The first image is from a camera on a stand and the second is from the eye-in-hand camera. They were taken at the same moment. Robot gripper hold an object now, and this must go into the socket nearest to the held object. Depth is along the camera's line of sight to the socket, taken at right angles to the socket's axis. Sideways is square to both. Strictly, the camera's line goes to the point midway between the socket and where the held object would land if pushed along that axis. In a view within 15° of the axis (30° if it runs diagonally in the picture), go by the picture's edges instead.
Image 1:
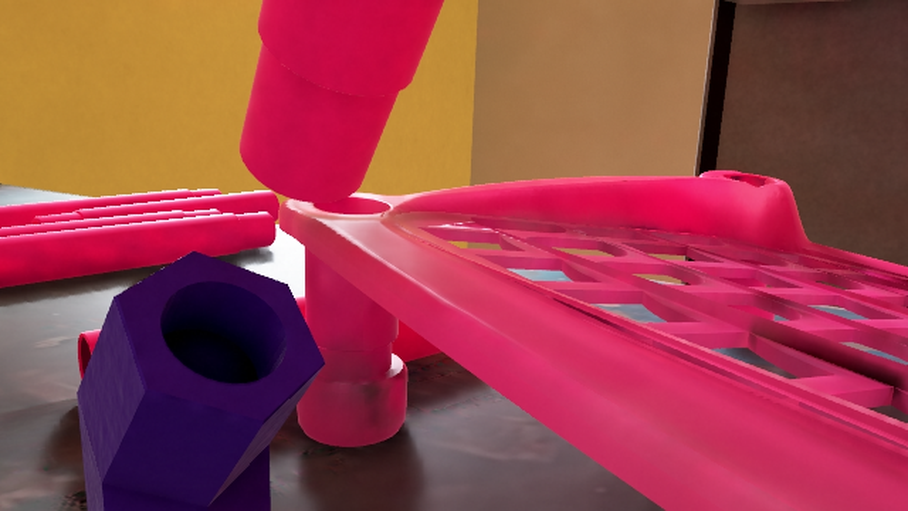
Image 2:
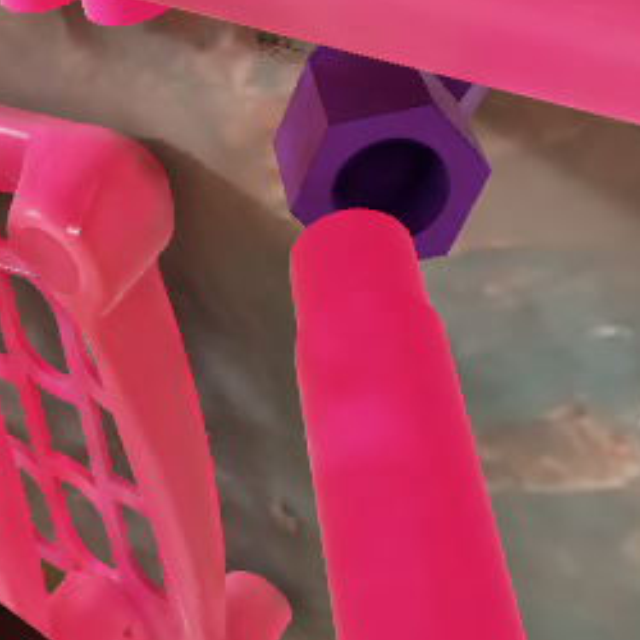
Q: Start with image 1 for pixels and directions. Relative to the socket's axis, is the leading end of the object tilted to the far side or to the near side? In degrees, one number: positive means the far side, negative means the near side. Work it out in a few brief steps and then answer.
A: Leading end at (302, 162)
20 mm back along its center line: (331, 69)
If it were straight, that would be at (348, 74)
The difference has a component of 3.5 px to the near side
At about 2.76 px/mm, that's 3.5 / 2.76 = 1.3 mm
Its rear end leans asin(1.3 / 20) = 4° that way, so its leading end points to the far side
Answer: 4

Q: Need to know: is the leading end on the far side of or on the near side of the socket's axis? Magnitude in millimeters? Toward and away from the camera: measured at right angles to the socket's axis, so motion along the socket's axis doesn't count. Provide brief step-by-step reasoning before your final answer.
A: Image 1: leading end at (302, 162), socket at (226, 330)
Image 2: leading end at (350, 255), socket at (390, 192)
Let g be the gap along the axis, d the offset away from image 1's camera, and s the offset to the right in image 1
s ≈ -2.2 mm
In image 1 it looks 32.7 mm out along the axis: 0.67 g + 0.74 d + 0.01 s = 32.7
In image 2 it looks 8.2 mm out along the axis: 0.51 g - 0.67 d - 0.54 s = 8.2
Solving: g = 32.8 mm, d = 14.5 mm
Answer: Far side, 14.5 mm

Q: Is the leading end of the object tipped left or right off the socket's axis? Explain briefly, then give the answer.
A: Leading end at (302, 162)
20 mm back along its center line: (331, 69)
If it were straight, that would be at (348, 74)
The difference has a component of 17.2 px left
At about 6.23 px/mm, that's 17.2 / 6.23 = 2.8 mm
Its rear end leans asin(2.8 / 20) = 8° that way, so its leading end points right
Answer: Right
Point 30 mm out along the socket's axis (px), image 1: (284, 223)
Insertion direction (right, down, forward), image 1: [-0.50, 0.66, 0.56]
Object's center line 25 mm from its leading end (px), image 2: (369, 347)
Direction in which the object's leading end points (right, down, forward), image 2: [0.00, -0.70, 0.71]
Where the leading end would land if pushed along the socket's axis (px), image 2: (325, 172)
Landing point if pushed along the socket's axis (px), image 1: (241, 278)

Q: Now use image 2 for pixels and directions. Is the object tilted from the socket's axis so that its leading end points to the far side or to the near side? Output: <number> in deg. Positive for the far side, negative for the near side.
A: -8
